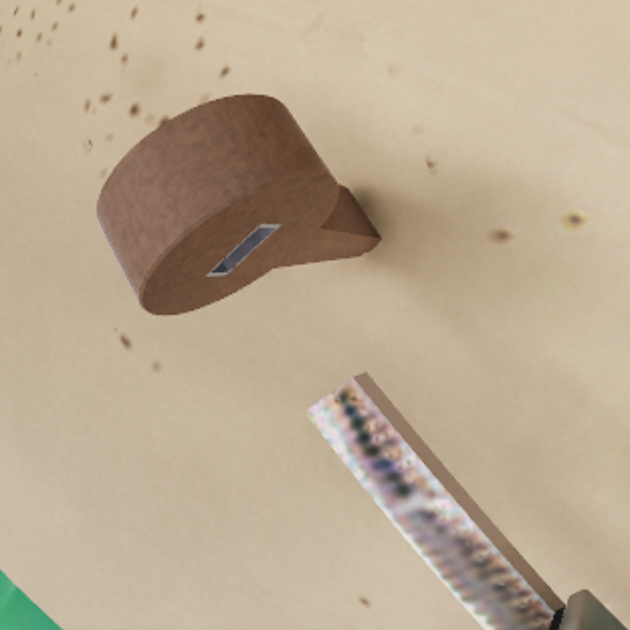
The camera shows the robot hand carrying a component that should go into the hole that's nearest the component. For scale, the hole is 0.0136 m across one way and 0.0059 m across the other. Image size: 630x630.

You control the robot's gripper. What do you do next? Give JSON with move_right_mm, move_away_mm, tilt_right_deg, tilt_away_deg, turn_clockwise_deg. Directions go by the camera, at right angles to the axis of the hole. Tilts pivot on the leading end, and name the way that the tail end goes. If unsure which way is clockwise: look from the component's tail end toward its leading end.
{"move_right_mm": -0.3, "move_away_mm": 4.4, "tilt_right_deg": -4, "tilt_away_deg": 4, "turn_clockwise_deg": 6}
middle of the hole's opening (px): (242, 250)
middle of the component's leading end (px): (331, 387)
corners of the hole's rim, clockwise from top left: (210, 273), (259, 227), (276, 228), (228, 272)
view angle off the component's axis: 82°
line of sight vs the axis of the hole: 70°
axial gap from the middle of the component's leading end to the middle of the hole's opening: 30 mm
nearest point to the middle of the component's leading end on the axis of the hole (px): (331, 390)
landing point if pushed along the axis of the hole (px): (239, 242)
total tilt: 6°
